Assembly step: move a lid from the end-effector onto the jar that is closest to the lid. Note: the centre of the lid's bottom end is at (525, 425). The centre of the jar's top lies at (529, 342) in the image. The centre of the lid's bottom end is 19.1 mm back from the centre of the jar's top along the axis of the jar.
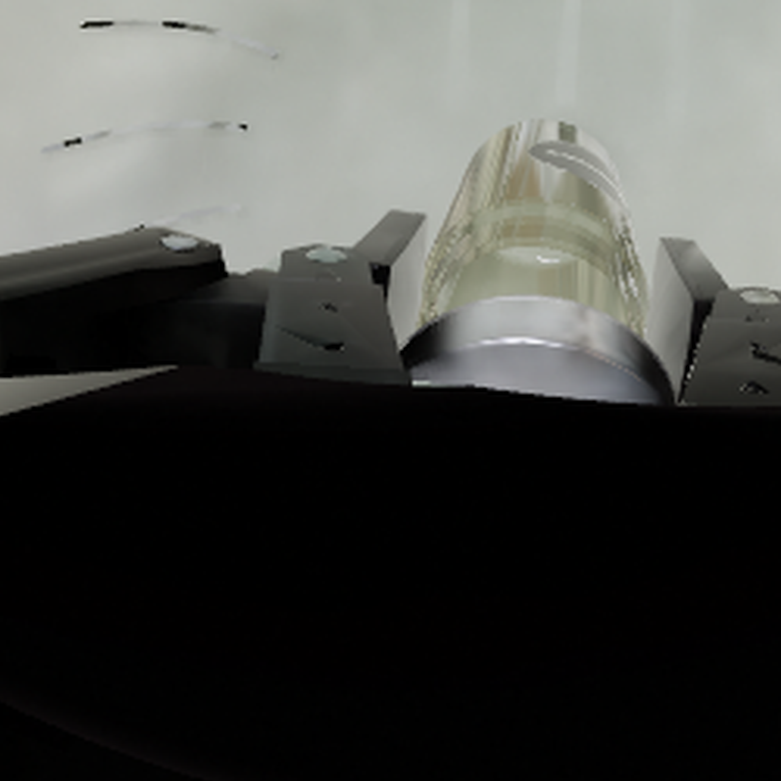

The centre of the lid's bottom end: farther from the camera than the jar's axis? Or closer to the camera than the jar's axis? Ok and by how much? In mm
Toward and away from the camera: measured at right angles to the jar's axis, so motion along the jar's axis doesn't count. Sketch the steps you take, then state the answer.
Leading end at (525, 425), jar at (529, 342)
Gap along the axis ≈ 19.1 mm
Pushed straight on, it lands at (530, 365)
Its miss has a component of 22.6 px farther from the camera
Scale that way ≈ 5.09 px/mm
Offset = 22.6 / 5.09 = 4.4 mm
=> 4.4 mm farther
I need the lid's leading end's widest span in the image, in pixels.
300
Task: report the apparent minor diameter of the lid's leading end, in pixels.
240
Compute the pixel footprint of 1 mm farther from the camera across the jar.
5.2
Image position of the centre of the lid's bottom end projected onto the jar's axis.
(524, 400)
